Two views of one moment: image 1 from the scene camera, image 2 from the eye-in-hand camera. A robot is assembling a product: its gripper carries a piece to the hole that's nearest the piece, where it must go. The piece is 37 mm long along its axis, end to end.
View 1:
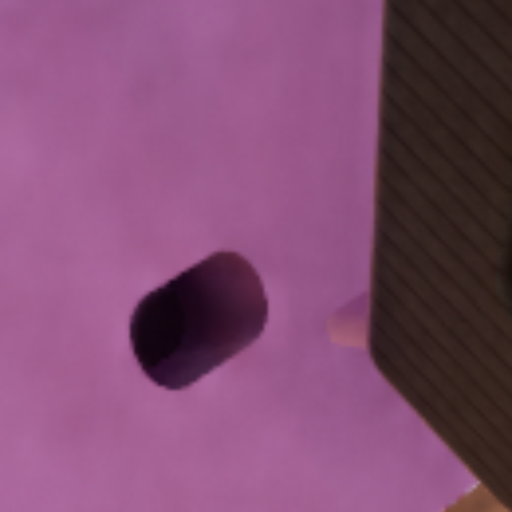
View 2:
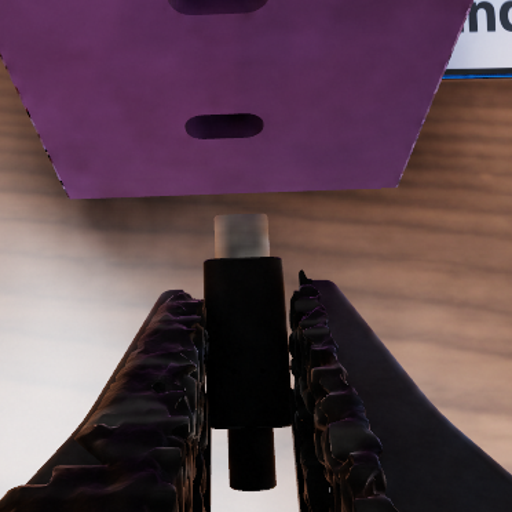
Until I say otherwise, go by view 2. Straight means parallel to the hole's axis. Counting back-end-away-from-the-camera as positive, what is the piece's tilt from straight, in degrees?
15 degrees
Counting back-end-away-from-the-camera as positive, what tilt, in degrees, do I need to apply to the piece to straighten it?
-15 degrees
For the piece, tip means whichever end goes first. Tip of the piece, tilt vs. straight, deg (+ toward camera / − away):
15°
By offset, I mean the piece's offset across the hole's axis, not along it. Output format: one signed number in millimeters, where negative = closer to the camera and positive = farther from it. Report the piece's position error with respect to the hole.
1.9
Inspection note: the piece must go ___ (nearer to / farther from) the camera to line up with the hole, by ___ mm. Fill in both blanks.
Nearer to, 1.9 mm
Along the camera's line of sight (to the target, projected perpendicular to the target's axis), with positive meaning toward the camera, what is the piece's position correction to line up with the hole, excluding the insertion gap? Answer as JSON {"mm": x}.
{"mm": 1.9}
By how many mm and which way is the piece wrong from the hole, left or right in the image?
2.0 mm right
